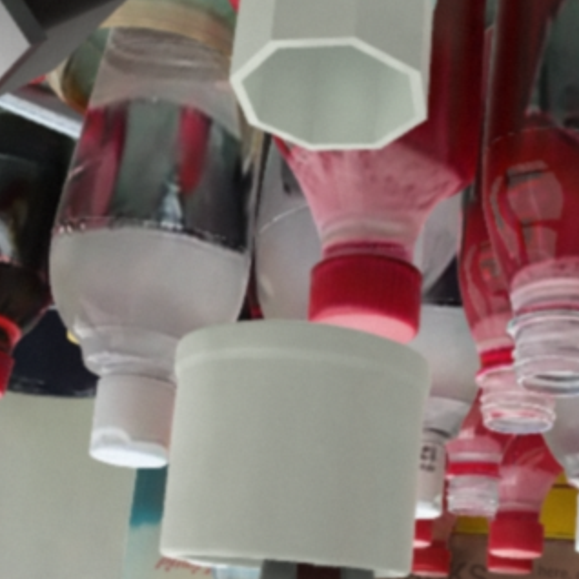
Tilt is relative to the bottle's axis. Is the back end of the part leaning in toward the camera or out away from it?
away
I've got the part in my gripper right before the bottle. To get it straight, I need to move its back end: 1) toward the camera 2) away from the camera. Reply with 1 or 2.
1
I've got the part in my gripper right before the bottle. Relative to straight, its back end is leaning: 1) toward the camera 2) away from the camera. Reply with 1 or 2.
2
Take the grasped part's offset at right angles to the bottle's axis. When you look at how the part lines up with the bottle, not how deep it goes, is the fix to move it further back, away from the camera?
No
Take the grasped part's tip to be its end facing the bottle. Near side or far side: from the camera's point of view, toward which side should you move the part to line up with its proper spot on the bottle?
Near side
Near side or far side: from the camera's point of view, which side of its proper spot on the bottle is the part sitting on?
Far side
